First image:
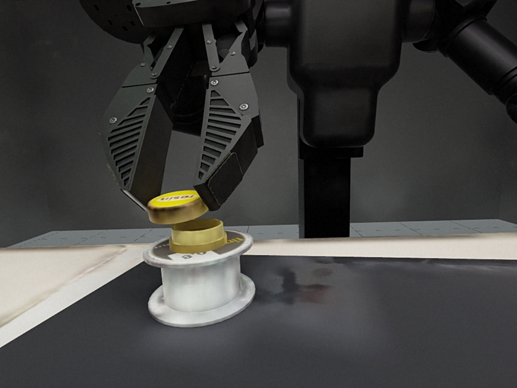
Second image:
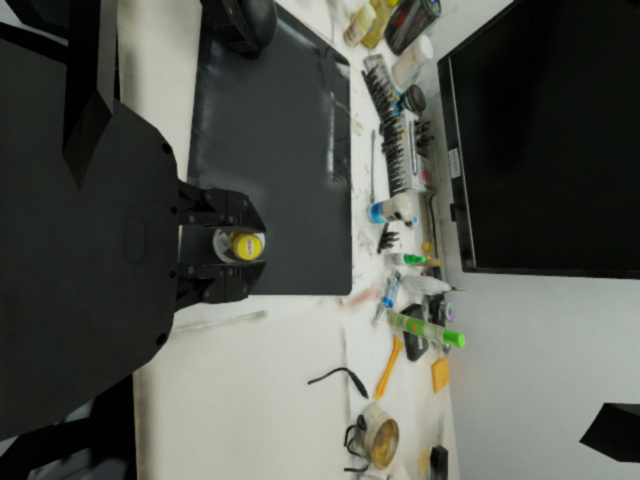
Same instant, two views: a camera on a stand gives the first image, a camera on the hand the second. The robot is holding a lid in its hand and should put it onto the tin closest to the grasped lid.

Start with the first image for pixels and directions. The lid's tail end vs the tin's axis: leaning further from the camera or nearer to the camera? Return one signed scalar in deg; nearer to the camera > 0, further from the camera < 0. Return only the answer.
8

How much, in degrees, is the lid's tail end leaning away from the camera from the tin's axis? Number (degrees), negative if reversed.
-8
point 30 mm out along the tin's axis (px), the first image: (193, 167)
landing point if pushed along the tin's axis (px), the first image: (181, 225)
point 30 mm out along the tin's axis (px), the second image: (249, 237)
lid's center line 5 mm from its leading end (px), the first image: (178, 203)
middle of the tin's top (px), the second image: (243, 240)
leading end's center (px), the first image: (179, 212)
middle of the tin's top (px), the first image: (197, 224)
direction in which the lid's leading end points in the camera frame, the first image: [0.10, 0.95, 0.30]
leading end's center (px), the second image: (246, 247)

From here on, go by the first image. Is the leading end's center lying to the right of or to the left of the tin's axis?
left

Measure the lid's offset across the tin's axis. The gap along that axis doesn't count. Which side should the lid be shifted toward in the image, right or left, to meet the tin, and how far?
Right, 8 mm
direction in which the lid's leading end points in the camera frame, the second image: [-0.67, 0.04, 0.74]
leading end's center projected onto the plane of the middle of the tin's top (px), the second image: (245, 247)
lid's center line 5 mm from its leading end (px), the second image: (248, 247)

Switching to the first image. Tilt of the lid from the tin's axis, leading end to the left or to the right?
right

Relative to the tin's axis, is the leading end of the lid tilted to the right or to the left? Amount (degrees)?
6° right

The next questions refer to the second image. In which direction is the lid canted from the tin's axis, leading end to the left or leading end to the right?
left

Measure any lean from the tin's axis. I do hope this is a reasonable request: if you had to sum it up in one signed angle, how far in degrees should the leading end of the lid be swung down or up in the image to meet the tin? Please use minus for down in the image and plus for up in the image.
-2°
